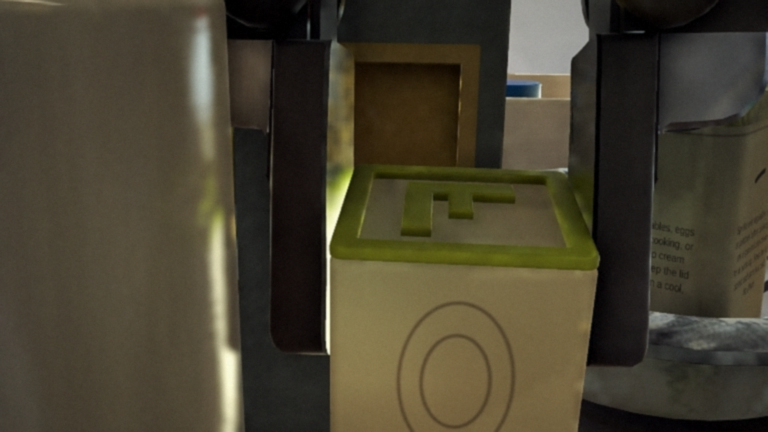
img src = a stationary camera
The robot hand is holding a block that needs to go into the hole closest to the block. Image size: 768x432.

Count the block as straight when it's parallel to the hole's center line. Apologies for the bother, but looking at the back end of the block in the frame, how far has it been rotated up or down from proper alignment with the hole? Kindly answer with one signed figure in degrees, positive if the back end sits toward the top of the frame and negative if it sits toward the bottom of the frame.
-7°

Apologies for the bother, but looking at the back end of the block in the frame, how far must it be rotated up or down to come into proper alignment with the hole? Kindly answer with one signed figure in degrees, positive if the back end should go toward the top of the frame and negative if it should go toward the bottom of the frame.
+7°

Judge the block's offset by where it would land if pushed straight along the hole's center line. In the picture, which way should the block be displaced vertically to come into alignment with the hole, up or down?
Up

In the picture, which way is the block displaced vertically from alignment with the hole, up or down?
Down

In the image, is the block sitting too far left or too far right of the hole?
Right

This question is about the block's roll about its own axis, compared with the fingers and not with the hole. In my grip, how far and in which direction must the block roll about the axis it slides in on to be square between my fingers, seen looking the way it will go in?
2° counterclockwise

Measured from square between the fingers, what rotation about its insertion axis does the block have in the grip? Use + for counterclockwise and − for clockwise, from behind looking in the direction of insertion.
-2°
